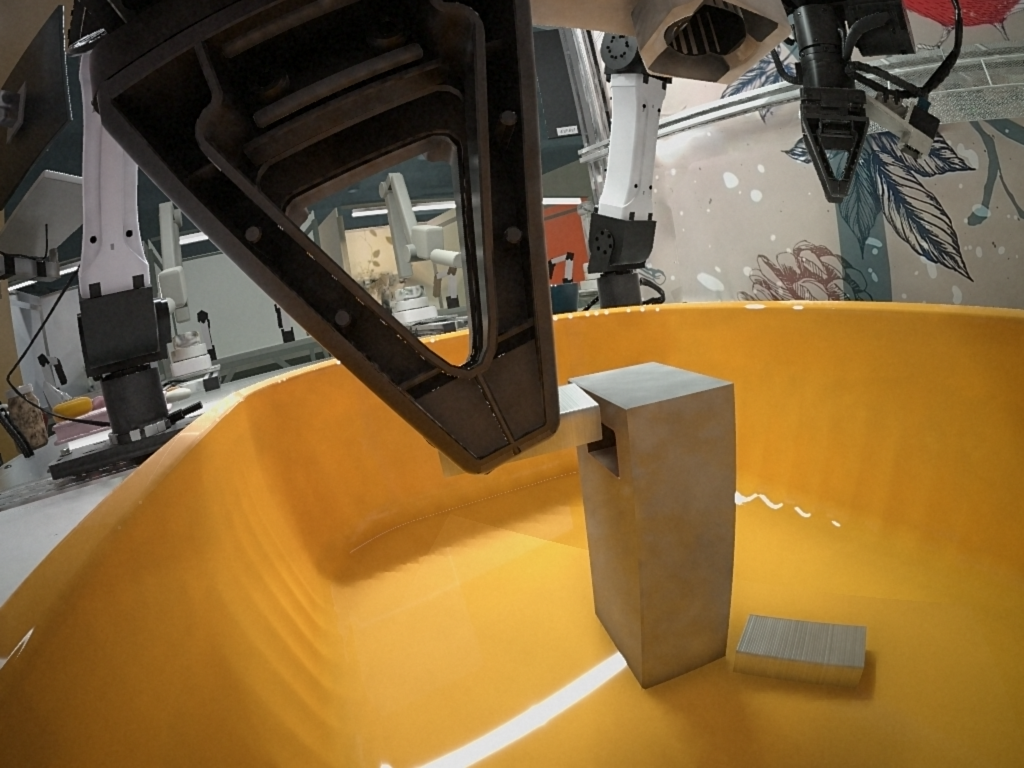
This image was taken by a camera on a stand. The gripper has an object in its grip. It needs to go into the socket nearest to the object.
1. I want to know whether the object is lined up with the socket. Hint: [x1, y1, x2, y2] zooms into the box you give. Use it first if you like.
[460, 290, 680, 510]
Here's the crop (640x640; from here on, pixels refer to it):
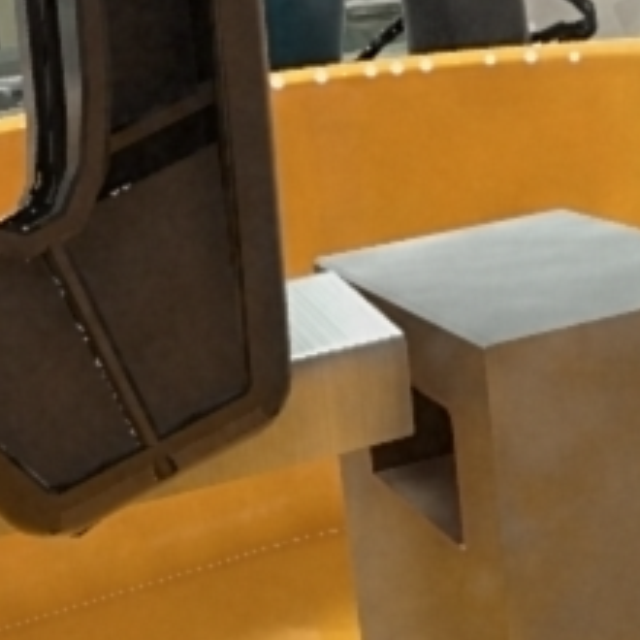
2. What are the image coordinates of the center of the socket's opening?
[408, 445]
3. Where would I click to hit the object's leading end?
[369, 346]
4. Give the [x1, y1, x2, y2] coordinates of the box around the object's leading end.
[328, 267, 414, 434]
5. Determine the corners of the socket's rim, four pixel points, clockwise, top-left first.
[357, 352], [451, 410], [464, 550], [372, 473]
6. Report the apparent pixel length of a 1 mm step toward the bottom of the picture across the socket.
16.6
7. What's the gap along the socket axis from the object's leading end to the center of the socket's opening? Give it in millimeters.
1.2 mm
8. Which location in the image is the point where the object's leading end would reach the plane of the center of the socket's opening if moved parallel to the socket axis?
[388, 342]
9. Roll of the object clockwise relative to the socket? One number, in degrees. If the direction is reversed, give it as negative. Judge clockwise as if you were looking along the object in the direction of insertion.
8.3
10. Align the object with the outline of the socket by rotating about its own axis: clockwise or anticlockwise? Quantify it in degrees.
8.3° anticlockwise
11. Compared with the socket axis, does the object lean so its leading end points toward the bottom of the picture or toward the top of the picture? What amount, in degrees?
1.2° up
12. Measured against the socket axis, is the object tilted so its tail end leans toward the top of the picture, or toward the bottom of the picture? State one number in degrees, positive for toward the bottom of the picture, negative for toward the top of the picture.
1.2
